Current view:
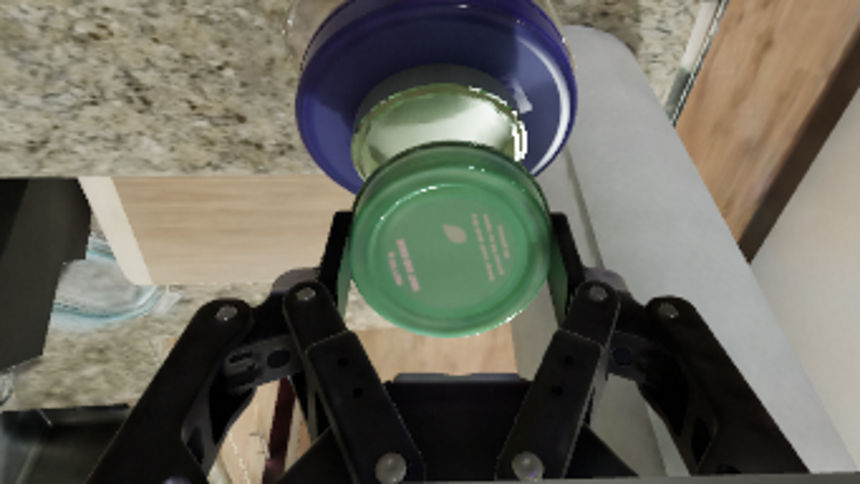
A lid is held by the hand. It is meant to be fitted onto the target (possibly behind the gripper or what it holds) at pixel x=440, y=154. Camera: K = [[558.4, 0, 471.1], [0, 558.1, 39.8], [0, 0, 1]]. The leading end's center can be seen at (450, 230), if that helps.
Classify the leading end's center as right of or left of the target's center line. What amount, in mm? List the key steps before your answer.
Leading end at (450, 230), target at (440, 154)
Gap along the axis ≈ 25.8 mm
Pushed straight on, it lands at (447, 175)
Its miss has a component of 5.6 px right
Scale that way ≈ 2.56 px/mm
Offset = 5.6 / 2.56 = 2.2 mm
Final answer: 2.2 mm right

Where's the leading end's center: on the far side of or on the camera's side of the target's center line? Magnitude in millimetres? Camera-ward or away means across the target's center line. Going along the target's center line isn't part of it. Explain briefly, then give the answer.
Leading end at (450, 230), target at (440, 154)
Gap along the axis ≈ 25.8 mm
Pushed straight on, it lands at (447, 175)
Its miss has a component of 21.5 px away from the camera
Scale that way ≈ 1.76 px/mm
Offset = 21.5 / 1.76 = 12.2 mm
Final answer: 12.2 mm to the far side

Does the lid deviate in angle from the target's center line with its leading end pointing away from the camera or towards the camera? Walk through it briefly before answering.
Leading end at (450, 230)
10 mm back along its center line: (451, 248)
If it were straight, that would be at (452, 254)
The difference has a component of 5.6 px towards the camera
At about 1.74 px/mm, that's 5.6 / 1.74 = 3.2 mm
Its tail end leans asin(3.2 / 10) = 19° that way, so its leading end points away from the camera
Final answer: Away
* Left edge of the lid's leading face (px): (349, 237)
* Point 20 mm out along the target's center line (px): (442, 195)
